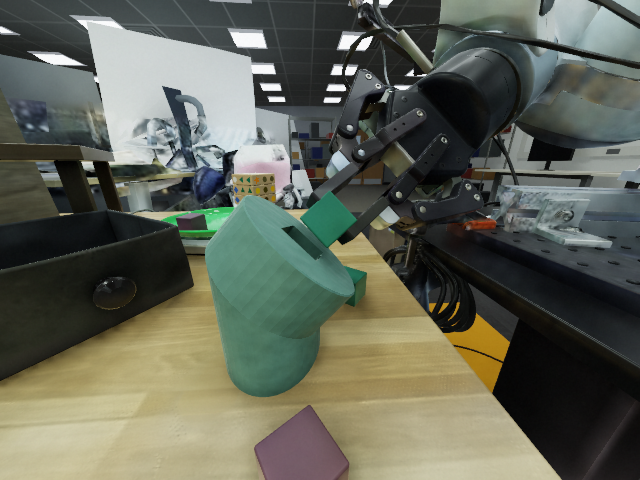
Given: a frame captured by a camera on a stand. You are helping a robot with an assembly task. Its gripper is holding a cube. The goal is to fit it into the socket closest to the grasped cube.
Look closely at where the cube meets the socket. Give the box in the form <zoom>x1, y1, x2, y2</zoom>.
<zoom>260, 160, 370, 270</zoom>
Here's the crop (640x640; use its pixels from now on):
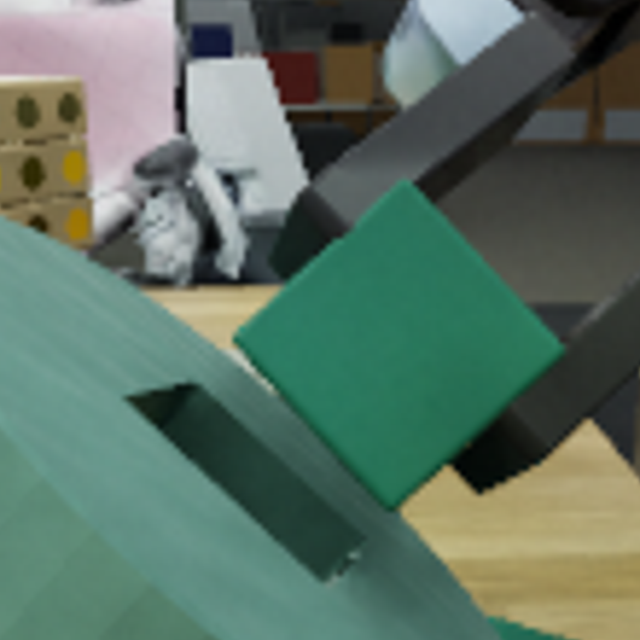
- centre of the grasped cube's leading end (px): (313, 432)
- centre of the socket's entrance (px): (256, 475)
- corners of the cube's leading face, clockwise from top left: (226, 336), (390, 516), (386, 513), (248, 362)
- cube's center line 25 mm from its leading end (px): (474, 284)
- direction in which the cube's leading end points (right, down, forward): [-0.74, 0.67, -0.01]

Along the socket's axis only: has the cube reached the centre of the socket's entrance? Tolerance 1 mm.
no
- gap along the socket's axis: 7.4 mm
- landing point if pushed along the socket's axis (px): (270, 479)

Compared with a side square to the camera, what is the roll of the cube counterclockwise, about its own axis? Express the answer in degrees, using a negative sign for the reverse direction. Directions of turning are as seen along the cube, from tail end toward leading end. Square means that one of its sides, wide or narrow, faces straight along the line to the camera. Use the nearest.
-4

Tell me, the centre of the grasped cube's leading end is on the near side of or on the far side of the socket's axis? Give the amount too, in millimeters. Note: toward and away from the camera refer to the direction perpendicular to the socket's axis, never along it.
Unclear from this view: probably between 1.0 mm to the near side and 11.0 mm to the far side. A closer look or another angle would help.

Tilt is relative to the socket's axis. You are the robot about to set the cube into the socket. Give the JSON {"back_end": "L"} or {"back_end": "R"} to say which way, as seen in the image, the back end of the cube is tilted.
{"back_end": "R"}

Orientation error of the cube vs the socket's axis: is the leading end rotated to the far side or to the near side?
near side

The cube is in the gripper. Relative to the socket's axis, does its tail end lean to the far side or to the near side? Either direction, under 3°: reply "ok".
far side

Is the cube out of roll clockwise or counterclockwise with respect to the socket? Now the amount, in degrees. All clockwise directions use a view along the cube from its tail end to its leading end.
clockwise, 1°
